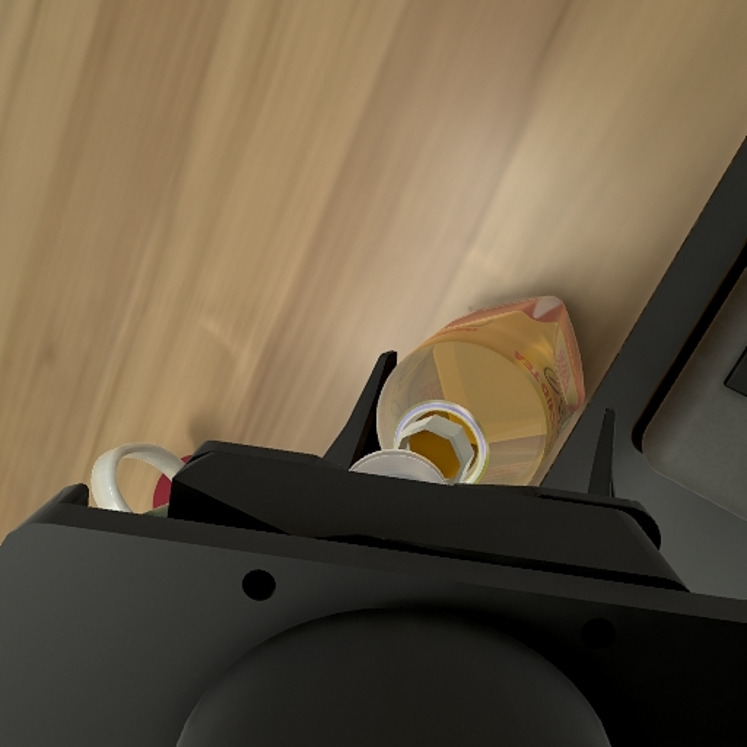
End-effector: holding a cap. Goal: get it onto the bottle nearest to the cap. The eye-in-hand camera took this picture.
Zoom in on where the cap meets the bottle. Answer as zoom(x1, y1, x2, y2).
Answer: zoom(290, 400, 500, 610)
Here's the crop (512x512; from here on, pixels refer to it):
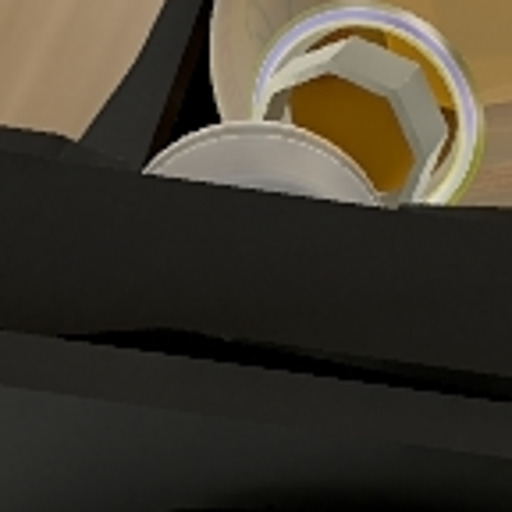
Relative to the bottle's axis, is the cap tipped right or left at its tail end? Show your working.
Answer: Leading end at (253, 251)
10 mm back along its center line: (252, 289)
If it were straight, that would be at (222, 286)
The difference has a component of 29.0 px right
At about 9.32 px/mm, that's 29.0 / 9.32 = 3.1 mm
Its tail end leans asin(3.1 / 10) = 18° that way, so its leading end points left
=> Right
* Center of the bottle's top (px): (332, 153)
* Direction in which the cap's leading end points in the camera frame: [0.03, -0.21, 0.98]
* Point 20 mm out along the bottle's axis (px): (284, 207)
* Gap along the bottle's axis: 32.2 mm
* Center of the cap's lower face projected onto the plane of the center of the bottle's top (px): (334, 159)
